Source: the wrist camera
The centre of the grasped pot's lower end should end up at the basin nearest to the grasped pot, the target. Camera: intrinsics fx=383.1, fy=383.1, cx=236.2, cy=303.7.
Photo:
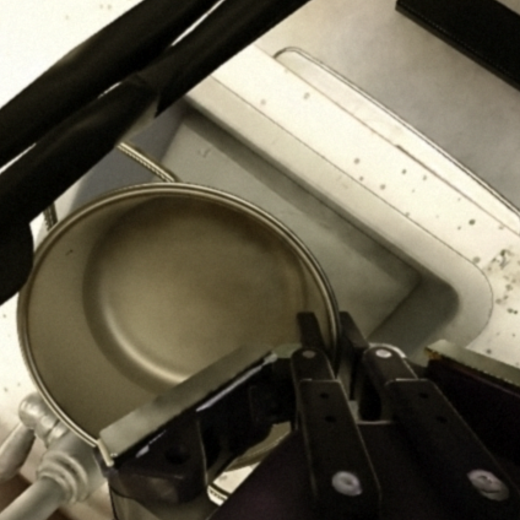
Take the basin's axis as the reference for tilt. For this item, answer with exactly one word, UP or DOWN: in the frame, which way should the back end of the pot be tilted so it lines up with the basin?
UP

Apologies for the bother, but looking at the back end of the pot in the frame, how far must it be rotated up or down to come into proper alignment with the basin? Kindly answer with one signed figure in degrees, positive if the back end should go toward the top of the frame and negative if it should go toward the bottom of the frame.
+5.0°

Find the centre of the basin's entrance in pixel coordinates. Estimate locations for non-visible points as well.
[218, 286]

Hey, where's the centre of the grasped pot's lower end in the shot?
[199, 298]

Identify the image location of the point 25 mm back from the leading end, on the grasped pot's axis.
[191, 316]

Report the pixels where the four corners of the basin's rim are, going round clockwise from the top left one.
[133, 54], [475, 301], [289, 479], [38, 276]

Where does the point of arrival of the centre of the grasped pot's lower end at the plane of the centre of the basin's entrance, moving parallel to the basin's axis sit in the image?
[217, 287]
